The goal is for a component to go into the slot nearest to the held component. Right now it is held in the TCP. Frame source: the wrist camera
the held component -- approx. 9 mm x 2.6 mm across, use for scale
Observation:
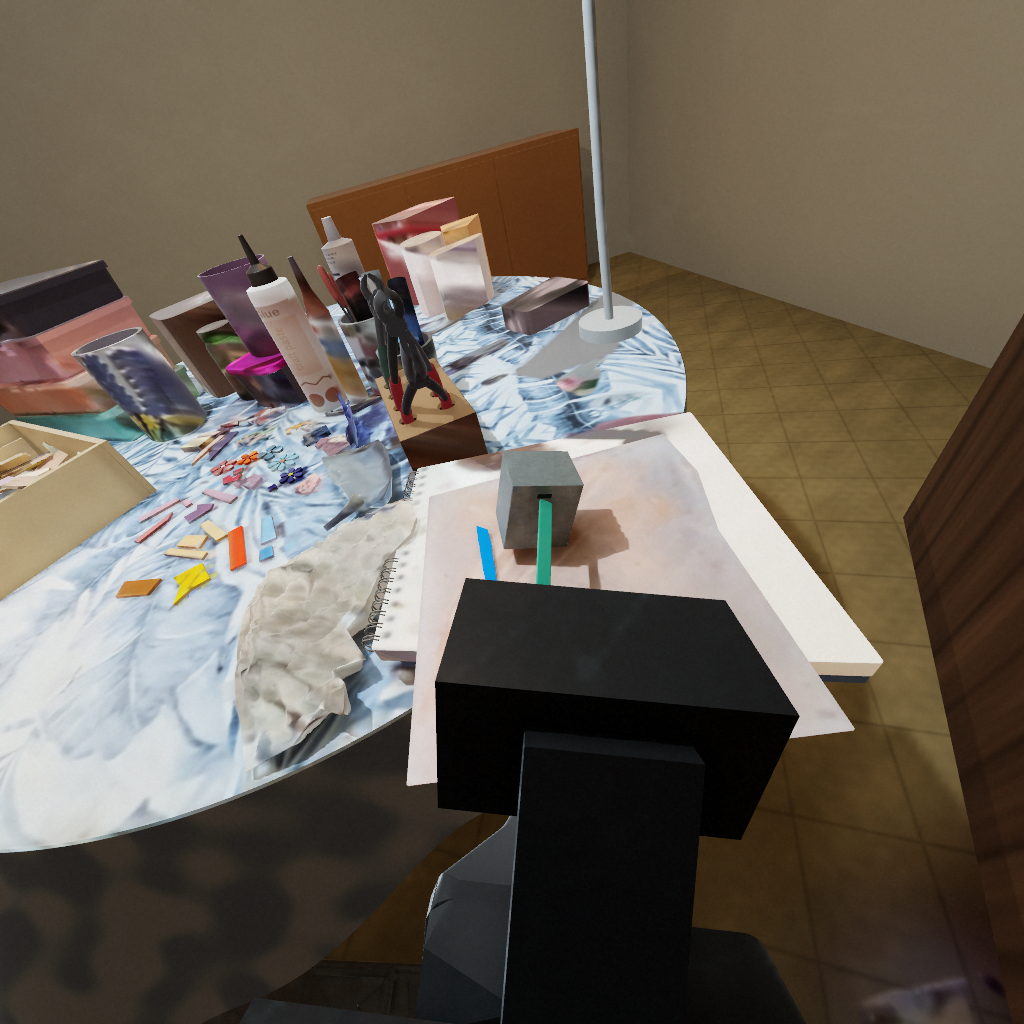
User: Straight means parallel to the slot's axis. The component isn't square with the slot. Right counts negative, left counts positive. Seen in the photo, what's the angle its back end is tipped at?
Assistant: 14°

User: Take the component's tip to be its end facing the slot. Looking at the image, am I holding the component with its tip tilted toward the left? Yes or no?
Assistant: No

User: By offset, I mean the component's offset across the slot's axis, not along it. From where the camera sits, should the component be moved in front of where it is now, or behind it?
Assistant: in front

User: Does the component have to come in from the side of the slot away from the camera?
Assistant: Yes

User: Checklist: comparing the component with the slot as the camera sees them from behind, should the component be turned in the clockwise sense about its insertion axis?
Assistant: No

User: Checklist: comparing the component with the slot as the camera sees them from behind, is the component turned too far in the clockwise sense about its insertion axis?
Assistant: Yes

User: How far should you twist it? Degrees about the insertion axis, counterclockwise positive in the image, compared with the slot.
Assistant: +15
